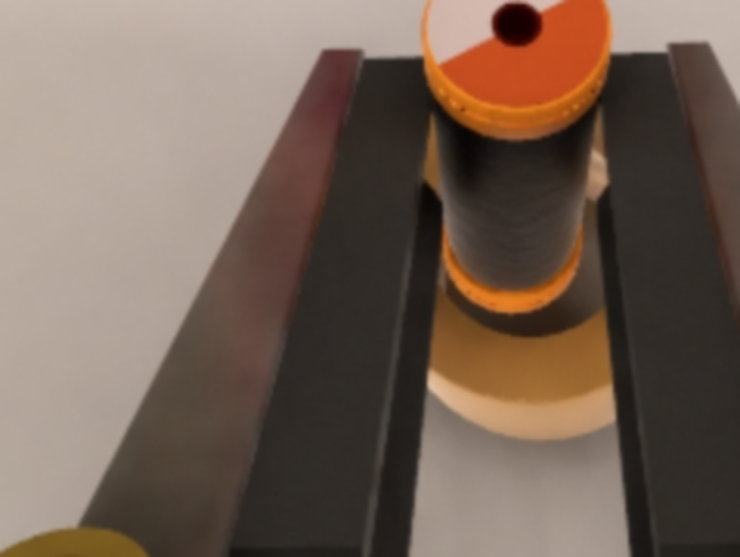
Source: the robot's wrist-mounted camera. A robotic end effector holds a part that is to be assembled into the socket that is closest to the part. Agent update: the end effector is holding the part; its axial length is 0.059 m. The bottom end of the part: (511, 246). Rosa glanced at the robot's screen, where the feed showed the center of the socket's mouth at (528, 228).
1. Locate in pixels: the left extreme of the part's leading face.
(444, 260)
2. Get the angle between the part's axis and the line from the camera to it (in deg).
19.9°
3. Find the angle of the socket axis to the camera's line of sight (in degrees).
20.0°
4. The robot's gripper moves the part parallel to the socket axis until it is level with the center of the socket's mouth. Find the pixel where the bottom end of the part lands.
(513, 253)
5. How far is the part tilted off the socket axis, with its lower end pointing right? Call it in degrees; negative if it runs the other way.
-5.5
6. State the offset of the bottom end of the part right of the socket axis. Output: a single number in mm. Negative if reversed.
-2.7
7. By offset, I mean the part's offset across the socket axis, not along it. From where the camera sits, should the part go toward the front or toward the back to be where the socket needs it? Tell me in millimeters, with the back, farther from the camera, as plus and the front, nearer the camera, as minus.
+2.8 mm
